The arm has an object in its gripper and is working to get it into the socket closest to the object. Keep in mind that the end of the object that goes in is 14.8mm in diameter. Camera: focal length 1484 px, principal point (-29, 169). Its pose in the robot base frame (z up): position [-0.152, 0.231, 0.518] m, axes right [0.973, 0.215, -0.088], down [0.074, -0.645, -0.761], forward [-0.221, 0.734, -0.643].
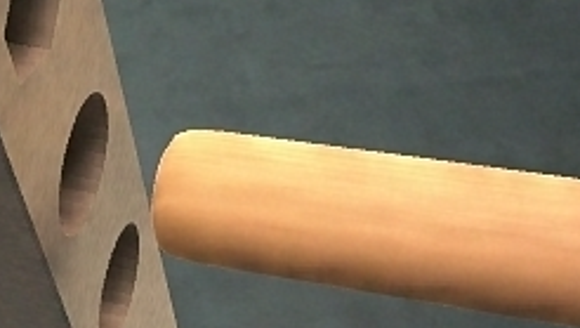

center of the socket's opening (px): (84, 164)
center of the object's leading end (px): (166, 191)
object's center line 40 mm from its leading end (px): (547, 248)
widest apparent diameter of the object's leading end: 125 px
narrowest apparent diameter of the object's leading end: 33 px
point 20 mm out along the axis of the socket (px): (253, 197)
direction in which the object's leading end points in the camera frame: [-0.91, -0.14, 0.39]
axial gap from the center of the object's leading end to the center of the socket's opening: 10.9 mm
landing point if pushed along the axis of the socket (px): (74, 173)
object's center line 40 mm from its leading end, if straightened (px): (543, 266)
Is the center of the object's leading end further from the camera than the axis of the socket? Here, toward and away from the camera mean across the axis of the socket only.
no
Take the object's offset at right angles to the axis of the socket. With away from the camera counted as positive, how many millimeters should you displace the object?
3.4 mm
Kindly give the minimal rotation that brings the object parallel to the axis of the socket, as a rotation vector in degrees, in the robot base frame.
[1, 4, 0]
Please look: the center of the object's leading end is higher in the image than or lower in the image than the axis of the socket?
lower
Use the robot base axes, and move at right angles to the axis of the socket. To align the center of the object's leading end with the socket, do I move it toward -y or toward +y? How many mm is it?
+y, 3.2 mm
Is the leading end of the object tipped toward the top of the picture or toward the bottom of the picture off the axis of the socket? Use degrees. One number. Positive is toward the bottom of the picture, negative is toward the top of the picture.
+3
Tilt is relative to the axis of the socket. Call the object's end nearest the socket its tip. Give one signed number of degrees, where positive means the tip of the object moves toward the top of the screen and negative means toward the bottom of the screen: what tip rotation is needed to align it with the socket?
3
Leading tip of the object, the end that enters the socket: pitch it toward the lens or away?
Toward the lens
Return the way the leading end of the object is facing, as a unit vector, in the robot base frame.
[-0.98, 0.18, -0.07]
